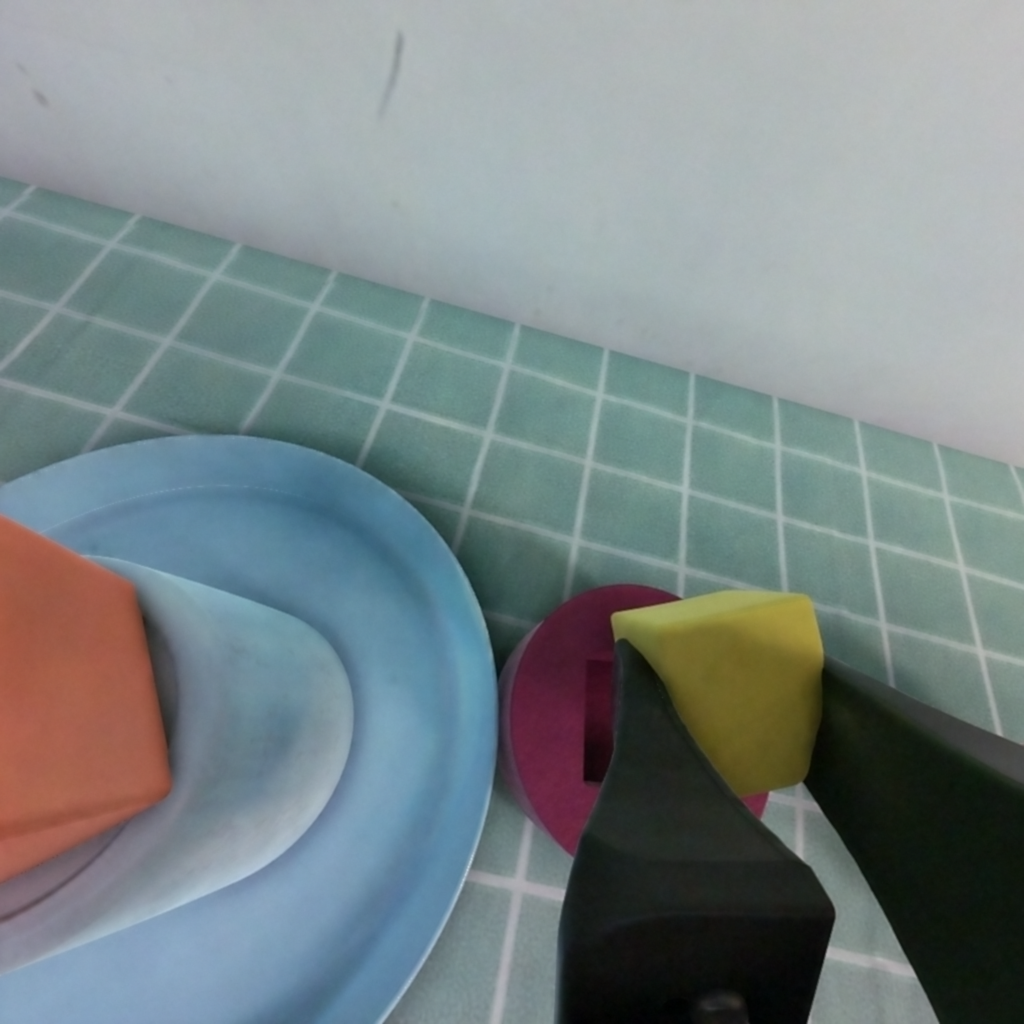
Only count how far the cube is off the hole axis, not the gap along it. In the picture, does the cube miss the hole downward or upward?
It misses upward in the picture.

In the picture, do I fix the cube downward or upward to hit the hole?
Fix it downward in the picture.

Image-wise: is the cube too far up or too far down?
Too far up

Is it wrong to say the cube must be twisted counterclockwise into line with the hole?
Yes

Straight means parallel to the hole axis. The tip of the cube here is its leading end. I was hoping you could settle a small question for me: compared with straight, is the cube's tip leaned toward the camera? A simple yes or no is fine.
No

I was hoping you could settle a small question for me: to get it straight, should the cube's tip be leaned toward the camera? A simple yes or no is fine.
Yes

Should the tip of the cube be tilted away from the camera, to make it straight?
No

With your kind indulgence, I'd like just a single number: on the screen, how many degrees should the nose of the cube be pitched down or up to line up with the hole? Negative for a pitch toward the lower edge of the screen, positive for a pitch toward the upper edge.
-15.1°

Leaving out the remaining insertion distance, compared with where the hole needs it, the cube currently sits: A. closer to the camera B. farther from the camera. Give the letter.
B

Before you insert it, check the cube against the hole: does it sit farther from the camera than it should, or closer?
Farther
